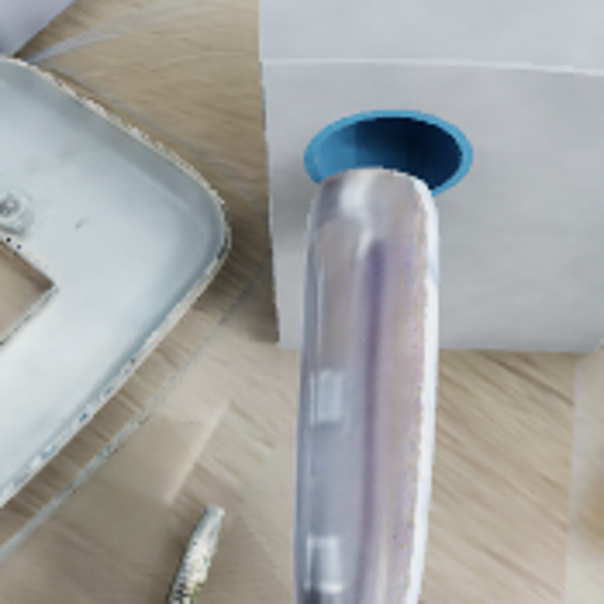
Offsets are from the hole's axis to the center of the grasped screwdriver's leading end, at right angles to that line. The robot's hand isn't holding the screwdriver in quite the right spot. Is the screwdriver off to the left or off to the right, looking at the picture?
It's off to the left.
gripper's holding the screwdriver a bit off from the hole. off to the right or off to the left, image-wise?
to the left
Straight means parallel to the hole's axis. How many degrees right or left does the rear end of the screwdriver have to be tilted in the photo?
5° right.
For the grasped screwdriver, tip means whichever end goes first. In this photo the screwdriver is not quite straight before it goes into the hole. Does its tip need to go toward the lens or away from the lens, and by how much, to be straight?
Away from the lens, 10°
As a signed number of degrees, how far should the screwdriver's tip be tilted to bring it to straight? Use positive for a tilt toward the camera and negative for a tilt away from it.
-10°
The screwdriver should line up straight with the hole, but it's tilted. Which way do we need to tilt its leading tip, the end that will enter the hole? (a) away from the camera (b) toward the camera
a
